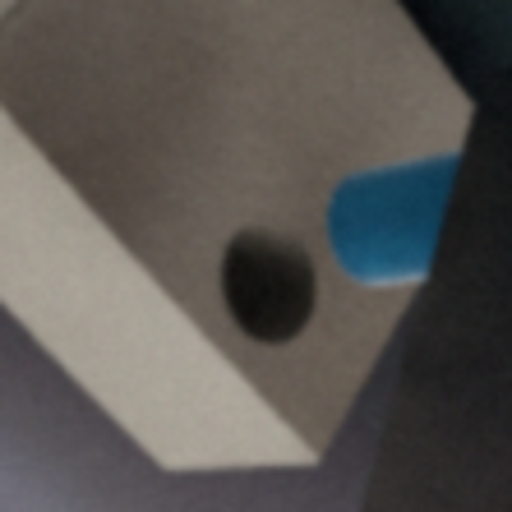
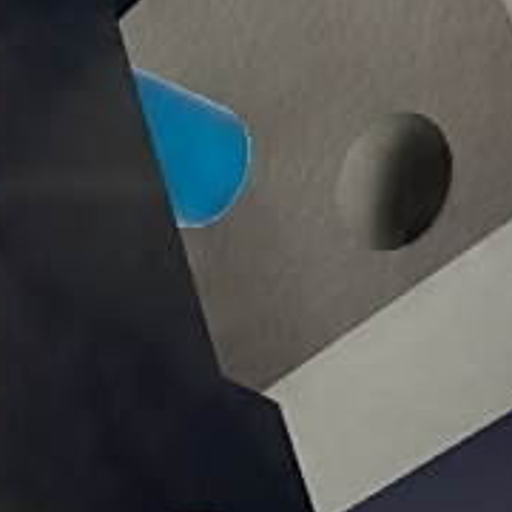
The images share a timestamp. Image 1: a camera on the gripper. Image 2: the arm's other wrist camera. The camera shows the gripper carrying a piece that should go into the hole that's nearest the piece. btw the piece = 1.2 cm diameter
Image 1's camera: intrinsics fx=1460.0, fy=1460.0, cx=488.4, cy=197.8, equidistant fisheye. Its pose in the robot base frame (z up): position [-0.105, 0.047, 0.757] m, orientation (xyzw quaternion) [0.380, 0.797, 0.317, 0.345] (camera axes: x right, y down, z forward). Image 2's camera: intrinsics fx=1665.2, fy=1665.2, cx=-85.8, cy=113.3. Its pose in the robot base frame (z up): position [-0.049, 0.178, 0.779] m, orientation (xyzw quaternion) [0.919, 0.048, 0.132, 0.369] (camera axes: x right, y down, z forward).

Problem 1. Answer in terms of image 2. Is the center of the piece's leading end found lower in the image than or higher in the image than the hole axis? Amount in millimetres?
5.1 mm lower
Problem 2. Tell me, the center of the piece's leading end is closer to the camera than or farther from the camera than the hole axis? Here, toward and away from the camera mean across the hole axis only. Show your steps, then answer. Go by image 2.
Image 2: leading end at [204, 167], hole at [392, 181]
Image 1: leading end at [365, 228], hole at [269, 282]
Let g be the gap along the axis, d the offset away from image 2's camera, and s the offset downward in image 2
s ≈ 5.1 mm
In image 2 it looks 16.4 mm out along the axis: 0.68 g + 0.73 d - 0.02 s = 16.4
In image 1 it looks -3.7 mm across the axis (down is positive): -0.98 d - 0.2 s = -3.7
Solving: g = 21.3 mm, d = 2.7 mm
=> farther
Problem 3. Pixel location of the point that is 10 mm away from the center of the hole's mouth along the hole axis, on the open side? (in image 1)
[328, 271]
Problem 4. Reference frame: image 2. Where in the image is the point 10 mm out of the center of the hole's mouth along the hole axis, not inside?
[323, 154]
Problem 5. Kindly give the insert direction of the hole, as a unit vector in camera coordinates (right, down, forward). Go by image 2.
[0.81, 0.27, 0.52]
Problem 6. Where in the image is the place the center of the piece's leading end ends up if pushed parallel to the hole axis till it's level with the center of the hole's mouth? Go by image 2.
[355, 221]
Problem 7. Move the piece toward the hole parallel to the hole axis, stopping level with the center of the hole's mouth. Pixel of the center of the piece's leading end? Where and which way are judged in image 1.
[235, 255]
